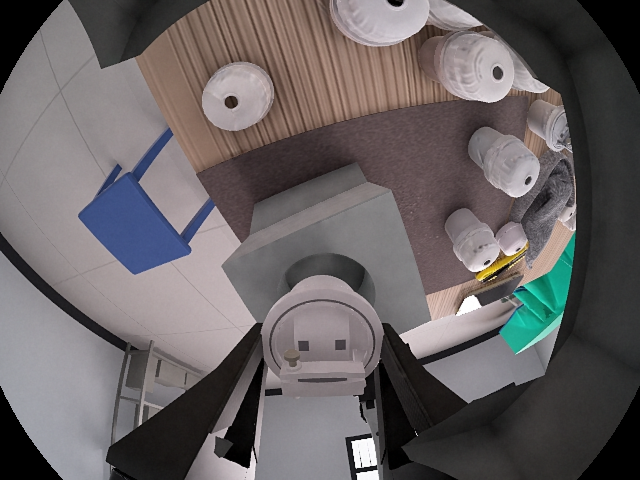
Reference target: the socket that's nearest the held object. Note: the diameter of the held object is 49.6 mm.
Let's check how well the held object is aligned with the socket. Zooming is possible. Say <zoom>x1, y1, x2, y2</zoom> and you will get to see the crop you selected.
<zoom>160, 190, 450, 480</zoom>
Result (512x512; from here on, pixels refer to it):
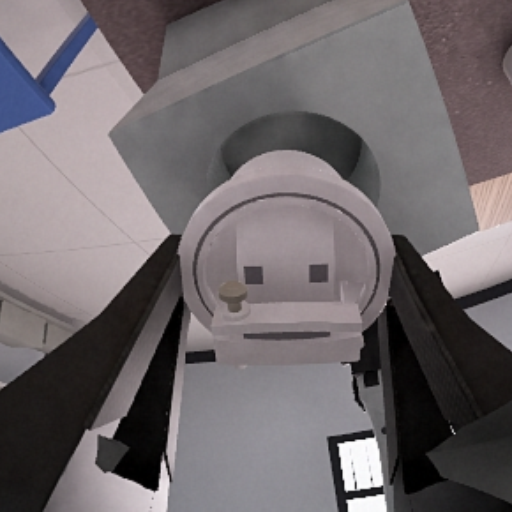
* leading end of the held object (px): (286, 211)
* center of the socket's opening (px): (293, 193)
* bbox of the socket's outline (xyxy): [206, 111, 380, 260]
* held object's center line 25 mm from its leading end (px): (286, 250)
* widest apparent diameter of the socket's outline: 175 px
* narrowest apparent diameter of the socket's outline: 149 px
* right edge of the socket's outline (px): (380, 189)
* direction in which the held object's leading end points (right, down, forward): [0.01, -0.12, 0.99]
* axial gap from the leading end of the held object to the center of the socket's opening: 4.9 mm
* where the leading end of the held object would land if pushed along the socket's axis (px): (286, 202)
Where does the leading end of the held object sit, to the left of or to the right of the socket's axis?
left
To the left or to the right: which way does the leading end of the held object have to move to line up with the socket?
right
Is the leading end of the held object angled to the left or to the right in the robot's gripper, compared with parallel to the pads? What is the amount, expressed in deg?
0 degrees
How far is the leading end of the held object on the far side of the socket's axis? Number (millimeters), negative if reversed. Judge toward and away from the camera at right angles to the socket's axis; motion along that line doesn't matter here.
3.2
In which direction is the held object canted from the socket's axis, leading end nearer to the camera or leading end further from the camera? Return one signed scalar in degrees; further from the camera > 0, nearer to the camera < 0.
10
